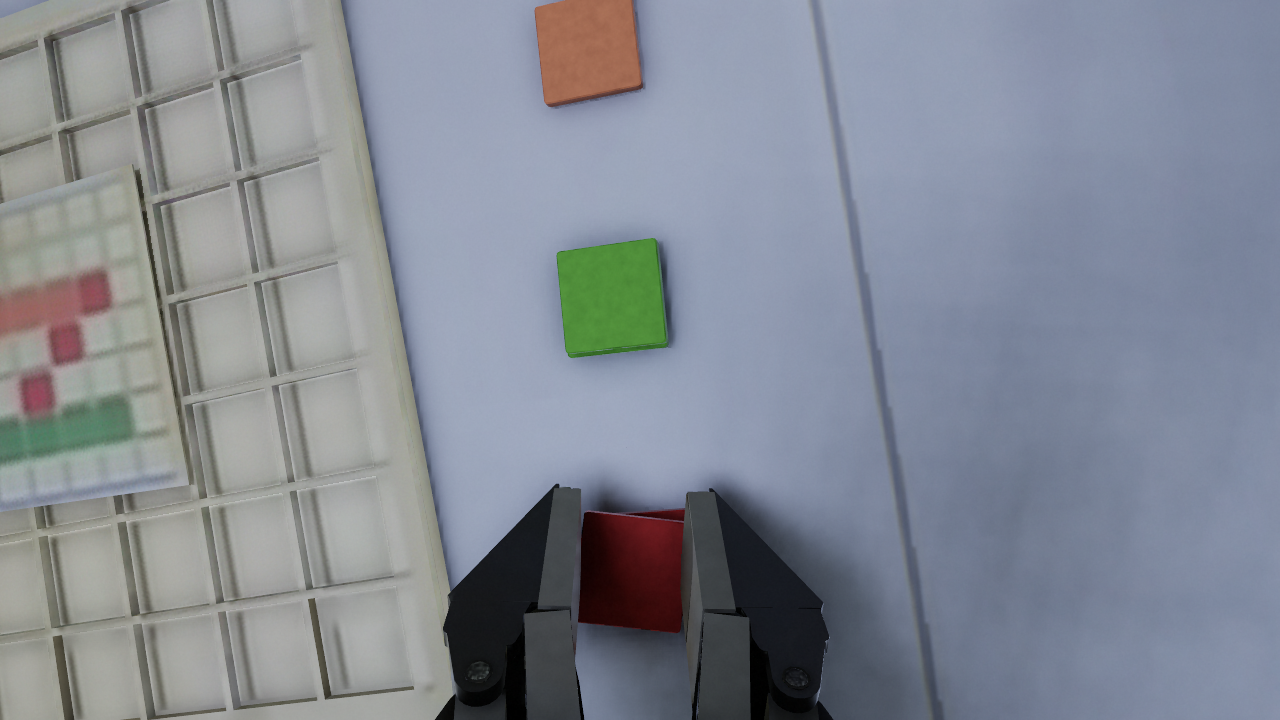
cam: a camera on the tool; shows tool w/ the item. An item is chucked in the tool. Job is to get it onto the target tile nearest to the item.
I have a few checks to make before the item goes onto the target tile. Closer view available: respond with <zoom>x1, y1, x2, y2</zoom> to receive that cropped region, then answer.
<zoom>500, 440, 730, 670</zoom>
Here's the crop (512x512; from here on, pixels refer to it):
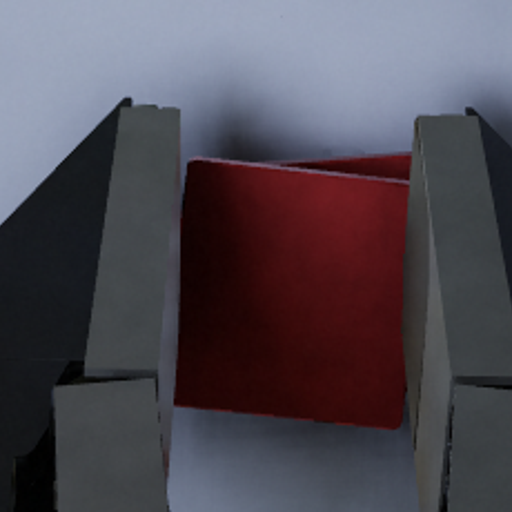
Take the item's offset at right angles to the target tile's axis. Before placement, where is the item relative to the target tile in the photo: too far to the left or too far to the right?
It's too far to the left.
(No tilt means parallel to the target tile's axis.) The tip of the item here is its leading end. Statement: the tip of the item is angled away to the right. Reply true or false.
false
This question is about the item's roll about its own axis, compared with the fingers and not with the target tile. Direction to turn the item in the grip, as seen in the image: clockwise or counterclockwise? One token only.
counterclockwise
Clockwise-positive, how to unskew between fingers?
-5°
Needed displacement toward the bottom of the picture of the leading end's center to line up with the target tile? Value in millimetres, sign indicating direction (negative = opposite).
0.5
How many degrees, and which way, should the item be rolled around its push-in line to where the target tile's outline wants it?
13° counterclockwise.
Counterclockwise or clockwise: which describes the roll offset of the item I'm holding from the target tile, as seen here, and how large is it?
Clockwise, 13°.
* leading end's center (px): [293, 289]
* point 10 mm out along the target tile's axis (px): [291, 303]
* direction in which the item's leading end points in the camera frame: [-0.04, 0.05, 1.00]
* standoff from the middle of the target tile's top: 6.3 mm
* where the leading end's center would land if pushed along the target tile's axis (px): [306, 274]
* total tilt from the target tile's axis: 15°
